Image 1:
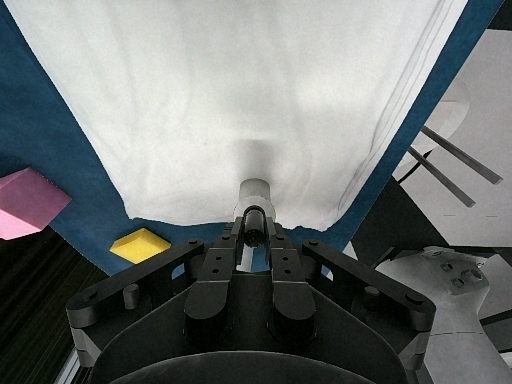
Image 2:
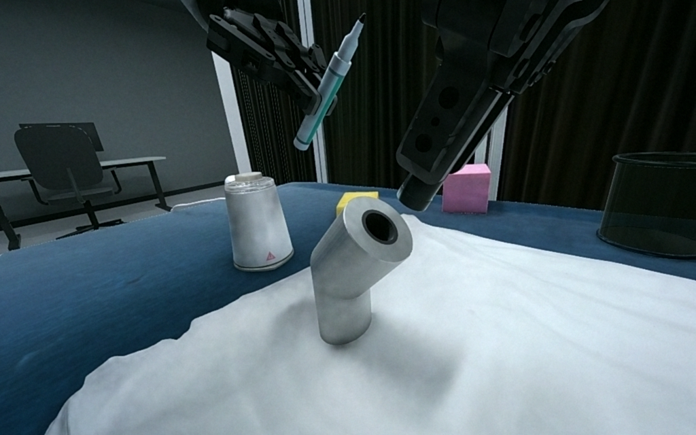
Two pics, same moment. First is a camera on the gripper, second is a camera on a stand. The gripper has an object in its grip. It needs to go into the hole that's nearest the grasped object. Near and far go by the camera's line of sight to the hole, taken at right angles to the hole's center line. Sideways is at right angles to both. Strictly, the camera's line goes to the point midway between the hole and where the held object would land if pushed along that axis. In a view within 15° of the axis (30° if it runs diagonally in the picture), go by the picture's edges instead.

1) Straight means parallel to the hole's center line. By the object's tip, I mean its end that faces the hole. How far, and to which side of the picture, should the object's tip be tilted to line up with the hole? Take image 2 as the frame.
11.0° to the left

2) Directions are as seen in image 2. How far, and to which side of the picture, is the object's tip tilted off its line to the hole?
11.0° to the right

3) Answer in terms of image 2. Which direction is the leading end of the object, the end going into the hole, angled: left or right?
right

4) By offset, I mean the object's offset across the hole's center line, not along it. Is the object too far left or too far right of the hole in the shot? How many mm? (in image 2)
Right, 2.4 mm

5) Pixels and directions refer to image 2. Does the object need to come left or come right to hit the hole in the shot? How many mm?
Left, 2.4 mm
